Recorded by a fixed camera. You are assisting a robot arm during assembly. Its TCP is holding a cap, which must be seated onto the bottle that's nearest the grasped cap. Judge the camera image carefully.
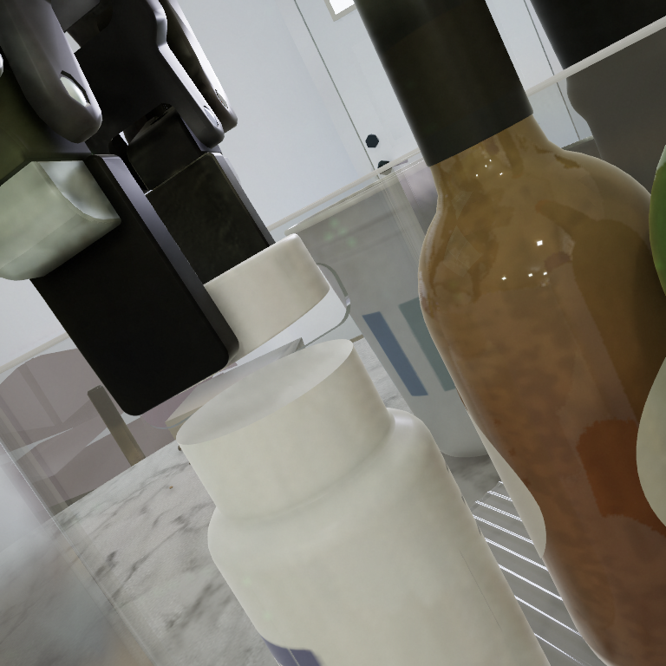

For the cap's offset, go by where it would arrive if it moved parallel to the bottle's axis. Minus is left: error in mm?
-1.7 mm

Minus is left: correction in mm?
1.7 mm

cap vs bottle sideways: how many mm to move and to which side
1.7 mm, right

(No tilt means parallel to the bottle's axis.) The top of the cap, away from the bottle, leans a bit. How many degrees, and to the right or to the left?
2° to the left

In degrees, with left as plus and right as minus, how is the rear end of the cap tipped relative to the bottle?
+2°

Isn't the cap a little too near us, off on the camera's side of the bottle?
No
